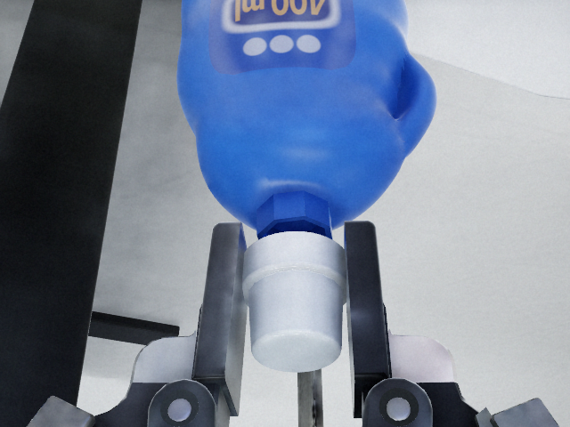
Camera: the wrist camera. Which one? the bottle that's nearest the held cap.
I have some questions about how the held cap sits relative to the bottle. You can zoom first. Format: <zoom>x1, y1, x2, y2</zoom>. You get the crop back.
<zoom>190, 130, 450, 390</zoom>
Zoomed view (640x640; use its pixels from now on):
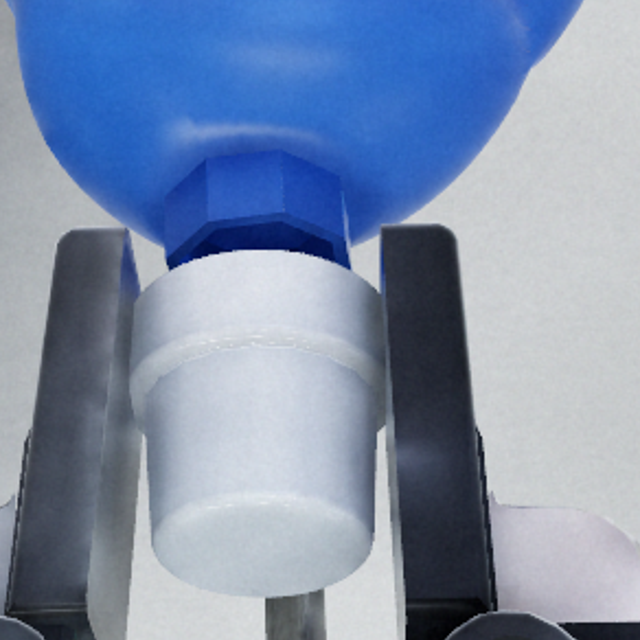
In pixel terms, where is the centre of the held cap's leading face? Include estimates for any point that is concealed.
x=259, y=325
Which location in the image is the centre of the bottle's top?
x=259, y=271
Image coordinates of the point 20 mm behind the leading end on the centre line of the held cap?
x=263, y=515
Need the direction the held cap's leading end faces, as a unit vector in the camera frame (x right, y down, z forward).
[-0.01, -0.79, 0.62]
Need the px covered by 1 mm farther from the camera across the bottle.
5.6
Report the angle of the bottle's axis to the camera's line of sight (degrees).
54.5°
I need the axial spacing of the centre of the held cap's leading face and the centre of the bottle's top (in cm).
1.23 cm
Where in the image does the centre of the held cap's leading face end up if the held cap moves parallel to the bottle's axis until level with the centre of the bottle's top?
x=255, y=221
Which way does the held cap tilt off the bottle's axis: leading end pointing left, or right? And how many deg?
right, 0.7°
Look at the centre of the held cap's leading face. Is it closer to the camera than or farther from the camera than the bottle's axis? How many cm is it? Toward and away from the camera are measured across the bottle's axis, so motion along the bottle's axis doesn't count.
closer, 0.84 cm
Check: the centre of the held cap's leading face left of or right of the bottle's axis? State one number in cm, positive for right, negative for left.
-0.02
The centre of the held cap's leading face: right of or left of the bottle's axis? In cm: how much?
left, 0.02 cm
